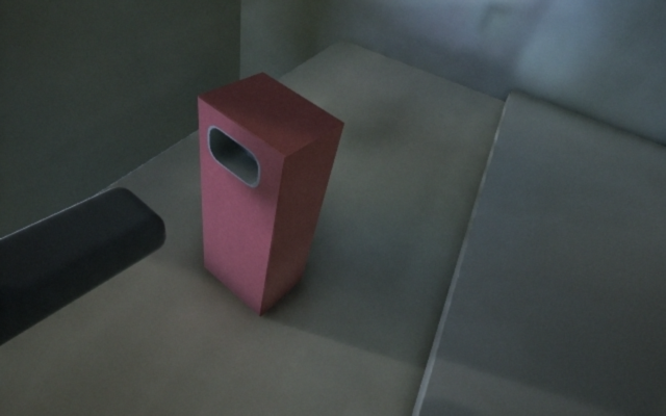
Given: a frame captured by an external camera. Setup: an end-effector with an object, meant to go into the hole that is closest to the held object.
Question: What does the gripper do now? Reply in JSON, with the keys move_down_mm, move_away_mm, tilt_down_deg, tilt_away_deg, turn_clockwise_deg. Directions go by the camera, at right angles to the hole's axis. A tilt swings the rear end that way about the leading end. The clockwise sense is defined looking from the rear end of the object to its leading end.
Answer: {"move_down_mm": -3.1, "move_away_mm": -6.7, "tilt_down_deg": 0, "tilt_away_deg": 1, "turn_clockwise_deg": 0}
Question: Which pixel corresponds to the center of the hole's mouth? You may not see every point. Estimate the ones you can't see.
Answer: (233, 156)
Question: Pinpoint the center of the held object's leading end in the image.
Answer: (148, 211)
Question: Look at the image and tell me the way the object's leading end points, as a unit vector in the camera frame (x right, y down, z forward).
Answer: [0.60, -0.47, 0.65]
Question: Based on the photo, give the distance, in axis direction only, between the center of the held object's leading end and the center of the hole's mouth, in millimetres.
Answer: 33
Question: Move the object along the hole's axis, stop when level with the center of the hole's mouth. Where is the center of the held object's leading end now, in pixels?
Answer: (228, 168)
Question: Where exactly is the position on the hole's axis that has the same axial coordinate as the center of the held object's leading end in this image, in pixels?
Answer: (149, 199)
